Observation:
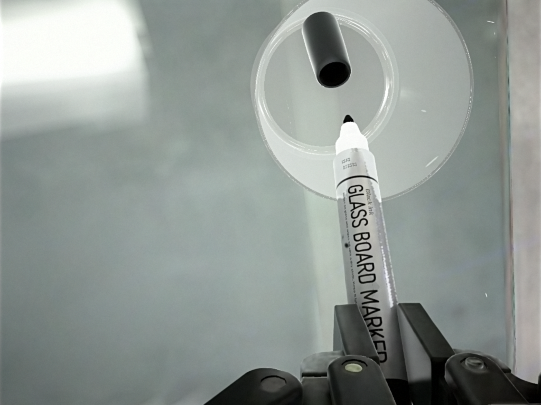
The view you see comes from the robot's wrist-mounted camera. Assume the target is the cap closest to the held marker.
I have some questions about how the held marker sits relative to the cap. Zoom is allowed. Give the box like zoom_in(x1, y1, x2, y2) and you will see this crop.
zoom_in(290, 30, 440, 180)
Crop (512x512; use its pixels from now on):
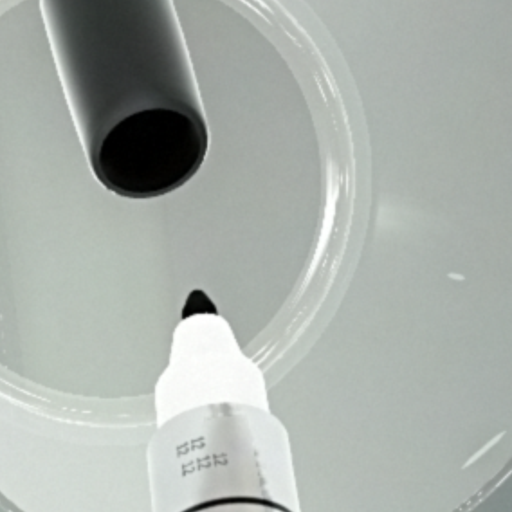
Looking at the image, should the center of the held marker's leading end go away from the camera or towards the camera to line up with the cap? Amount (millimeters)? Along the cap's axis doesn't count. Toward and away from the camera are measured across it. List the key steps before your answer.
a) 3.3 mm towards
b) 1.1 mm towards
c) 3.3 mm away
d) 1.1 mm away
Leading end at [196, 292], cap at [149, 151]
Gap along the axis ≈ 31.5 mm
Pushed straight in, it lands at [147, 131]
Its miss has a component of 19.9 px towards the camera
Scale that way ≈ 6.06 px/mm
Offset = 19.9 / 6.06 = 3.3 mm
So: c
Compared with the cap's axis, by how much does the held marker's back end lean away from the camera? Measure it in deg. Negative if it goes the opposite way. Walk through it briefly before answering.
If it were straight, the held marker would be seen about 44° from end-on
It's seen about 46° from end-on
Its back end leans 46 - 44 = 2° away from the camera, so its leading end points towards the camera
So: 2
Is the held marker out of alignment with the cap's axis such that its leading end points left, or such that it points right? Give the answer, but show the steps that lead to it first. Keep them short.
Leading end at [196, 292]
30 mm back along its center line: [222, 489]
If it were straight, that would be at [252, 476]
The difference has a component of 32.6 px left
At about 9.29 px/mm, that's 32.6 / 9.29 = 3.5 mm
Its back end leans asin(3.5 / 30) = 7° that way, so its leading end points right
So: Right
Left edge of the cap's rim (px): [100, 168]
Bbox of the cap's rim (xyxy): [99, 108, 200, 192]
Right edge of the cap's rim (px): [199, 134]
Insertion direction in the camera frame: [-0.11, -0.77, 0.63]
